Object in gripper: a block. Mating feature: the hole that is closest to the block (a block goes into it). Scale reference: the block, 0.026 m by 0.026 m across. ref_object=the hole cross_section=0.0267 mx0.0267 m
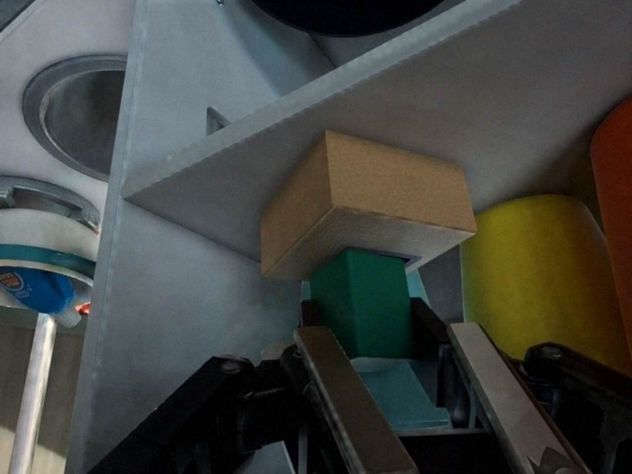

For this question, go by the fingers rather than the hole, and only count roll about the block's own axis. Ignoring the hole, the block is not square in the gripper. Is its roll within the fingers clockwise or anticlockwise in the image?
Clockwise

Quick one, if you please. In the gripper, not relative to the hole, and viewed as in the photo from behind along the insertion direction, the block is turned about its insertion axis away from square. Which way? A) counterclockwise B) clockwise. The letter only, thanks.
B

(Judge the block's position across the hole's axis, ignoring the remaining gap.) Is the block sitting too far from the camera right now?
No

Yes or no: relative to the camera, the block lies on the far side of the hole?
No

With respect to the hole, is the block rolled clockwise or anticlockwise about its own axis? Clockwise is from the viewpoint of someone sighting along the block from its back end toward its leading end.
Clockwise

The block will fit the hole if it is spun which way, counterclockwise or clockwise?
counterclockwise

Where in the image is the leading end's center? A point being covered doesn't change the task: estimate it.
(355, 266)

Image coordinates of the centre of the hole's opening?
(363, 268)

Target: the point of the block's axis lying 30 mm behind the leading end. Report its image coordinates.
(364, 347)

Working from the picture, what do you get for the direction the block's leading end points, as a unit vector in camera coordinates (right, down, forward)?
[-0.07, -0.90, 0.42]

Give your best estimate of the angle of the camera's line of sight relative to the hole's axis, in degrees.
68.7°

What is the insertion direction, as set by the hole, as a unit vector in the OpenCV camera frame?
[-0.07, -0.90, 0.43]

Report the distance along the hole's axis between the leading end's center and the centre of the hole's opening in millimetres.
2.3 mm

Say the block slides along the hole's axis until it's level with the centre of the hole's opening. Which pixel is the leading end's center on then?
(354, 260)

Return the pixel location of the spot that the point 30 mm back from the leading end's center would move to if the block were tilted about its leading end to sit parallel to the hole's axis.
(364, 347)
